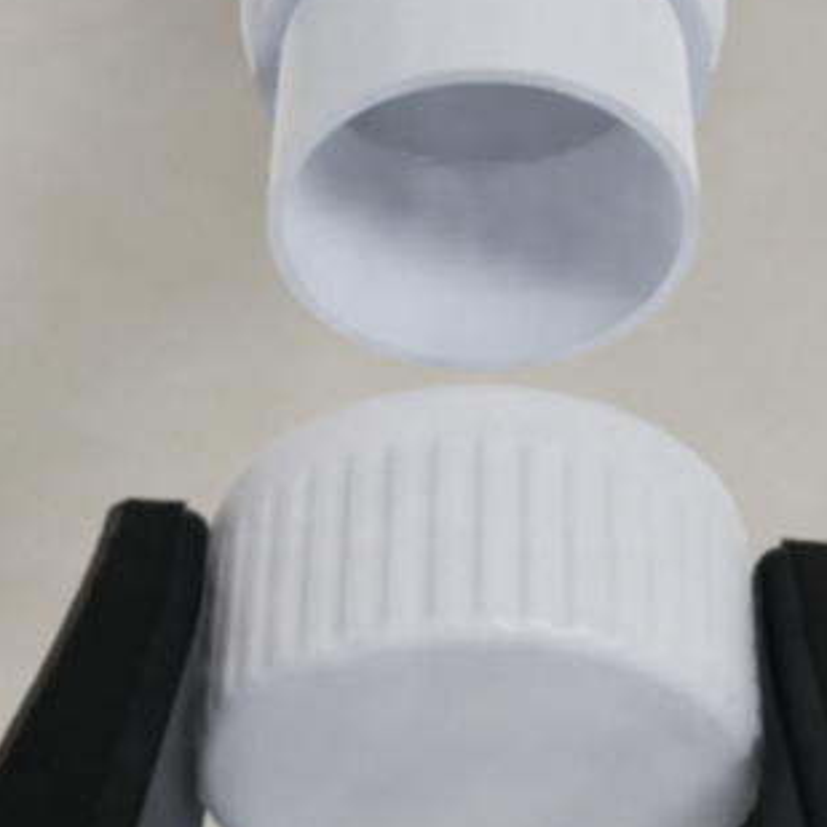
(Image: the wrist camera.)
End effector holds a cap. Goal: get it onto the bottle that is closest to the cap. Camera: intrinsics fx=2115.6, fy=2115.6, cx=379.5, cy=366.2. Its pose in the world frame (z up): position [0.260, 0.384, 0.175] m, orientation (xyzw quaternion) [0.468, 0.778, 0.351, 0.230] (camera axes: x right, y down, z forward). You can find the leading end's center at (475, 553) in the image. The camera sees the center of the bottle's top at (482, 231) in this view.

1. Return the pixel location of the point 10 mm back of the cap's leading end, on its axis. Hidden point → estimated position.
(475, 680)
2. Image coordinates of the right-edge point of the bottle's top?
(702, 230)
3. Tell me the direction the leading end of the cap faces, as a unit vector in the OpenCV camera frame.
[0.03, -0.76, 0.65]
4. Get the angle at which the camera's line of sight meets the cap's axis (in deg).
54
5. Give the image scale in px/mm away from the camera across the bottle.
9.8
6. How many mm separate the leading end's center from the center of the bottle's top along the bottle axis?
22.5 mm
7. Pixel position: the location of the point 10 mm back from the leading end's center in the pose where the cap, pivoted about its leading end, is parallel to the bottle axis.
(475, 681)
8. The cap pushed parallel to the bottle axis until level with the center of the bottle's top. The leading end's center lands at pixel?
(475, 304)
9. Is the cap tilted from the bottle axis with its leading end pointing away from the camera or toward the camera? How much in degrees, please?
0°
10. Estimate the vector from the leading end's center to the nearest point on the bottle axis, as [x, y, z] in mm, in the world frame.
[-7.0, -3.3, 0.0]
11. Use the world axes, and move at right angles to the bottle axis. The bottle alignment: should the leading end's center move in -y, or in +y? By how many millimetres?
3.3 mm -y
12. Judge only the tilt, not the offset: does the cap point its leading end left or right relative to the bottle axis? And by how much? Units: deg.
0°
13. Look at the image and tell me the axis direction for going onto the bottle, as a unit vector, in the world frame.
[0.00, 0.00, -1.00]
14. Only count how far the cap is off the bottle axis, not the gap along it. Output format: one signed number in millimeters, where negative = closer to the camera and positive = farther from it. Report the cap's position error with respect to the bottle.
7.7
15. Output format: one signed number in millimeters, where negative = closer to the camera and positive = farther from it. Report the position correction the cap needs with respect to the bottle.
-7.7
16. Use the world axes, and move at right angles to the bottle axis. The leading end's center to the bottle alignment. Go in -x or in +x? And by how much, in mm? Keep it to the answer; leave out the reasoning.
7.0 mm -x
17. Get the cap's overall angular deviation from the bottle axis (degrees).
0
